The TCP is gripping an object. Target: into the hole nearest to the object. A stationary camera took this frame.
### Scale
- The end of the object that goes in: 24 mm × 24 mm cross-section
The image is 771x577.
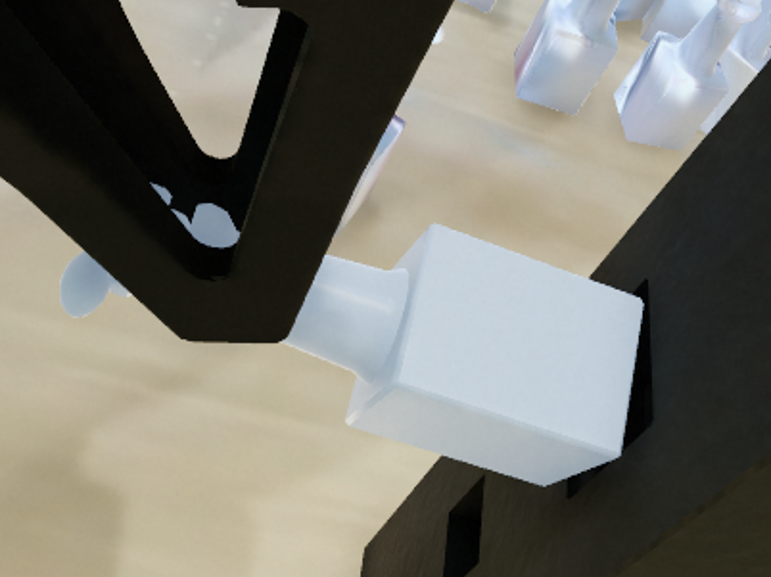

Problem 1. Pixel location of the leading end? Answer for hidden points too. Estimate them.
[594, 396]
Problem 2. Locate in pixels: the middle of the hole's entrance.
[606, 390]
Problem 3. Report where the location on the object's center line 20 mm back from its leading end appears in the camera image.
[470, 355]
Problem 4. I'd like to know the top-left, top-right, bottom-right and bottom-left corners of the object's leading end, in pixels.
[571, 345], [646, 297], [622, 459], [546, 488]
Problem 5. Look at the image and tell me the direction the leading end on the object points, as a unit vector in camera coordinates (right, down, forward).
[0.92, 0.32, 0.24]
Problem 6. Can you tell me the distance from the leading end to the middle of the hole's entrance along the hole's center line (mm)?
1
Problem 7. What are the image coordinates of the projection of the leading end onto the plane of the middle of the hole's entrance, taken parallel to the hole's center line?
[600, 398]
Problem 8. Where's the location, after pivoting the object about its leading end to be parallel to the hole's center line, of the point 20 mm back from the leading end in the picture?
[469, 358]
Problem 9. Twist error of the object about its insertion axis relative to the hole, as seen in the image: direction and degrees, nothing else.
clockwise 16°
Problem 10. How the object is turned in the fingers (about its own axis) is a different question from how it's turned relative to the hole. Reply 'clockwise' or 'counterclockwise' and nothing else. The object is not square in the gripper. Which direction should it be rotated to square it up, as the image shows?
counterclockwise
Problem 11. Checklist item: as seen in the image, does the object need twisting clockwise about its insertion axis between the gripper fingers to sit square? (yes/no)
No
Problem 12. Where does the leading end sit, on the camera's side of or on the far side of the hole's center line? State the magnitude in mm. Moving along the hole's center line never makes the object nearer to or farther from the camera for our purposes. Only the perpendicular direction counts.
2 mm to the far side
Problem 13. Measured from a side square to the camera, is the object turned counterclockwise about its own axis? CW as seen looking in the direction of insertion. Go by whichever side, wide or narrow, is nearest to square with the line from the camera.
yes
